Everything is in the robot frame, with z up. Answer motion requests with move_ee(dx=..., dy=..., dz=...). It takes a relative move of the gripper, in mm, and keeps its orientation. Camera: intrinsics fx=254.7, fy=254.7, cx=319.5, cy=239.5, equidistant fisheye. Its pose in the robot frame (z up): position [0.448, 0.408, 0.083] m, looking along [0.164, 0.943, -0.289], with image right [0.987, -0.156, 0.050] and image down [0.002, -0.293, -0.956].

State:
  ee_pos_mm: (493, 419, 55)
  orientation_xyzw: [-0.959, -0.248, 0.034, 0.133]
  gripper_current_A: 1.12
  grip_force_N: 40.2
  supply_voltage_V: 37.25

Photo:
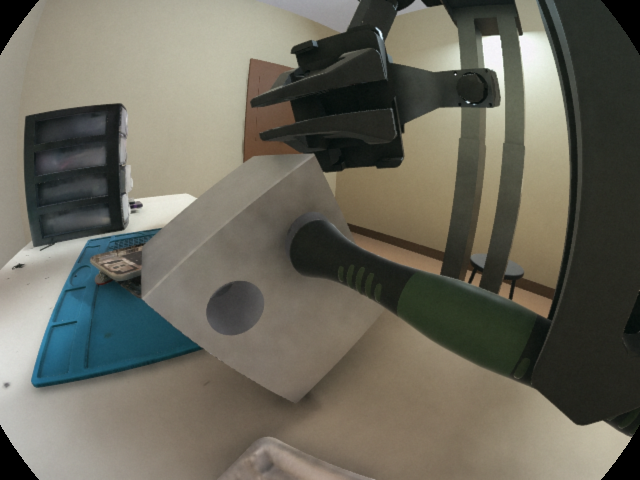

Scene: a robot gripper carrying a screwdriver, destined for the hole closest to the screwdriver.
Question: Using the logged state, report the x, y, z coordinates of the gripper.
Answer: (493, 419, 55)
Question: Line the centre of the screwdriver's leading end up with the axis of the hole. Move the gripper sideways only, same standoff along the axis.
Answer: move_ee(dx=3, dy=1, dz=0)
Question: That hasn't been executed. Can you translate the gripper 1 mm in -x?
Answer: move_ee(dx=-1, dy=0, dz=0)
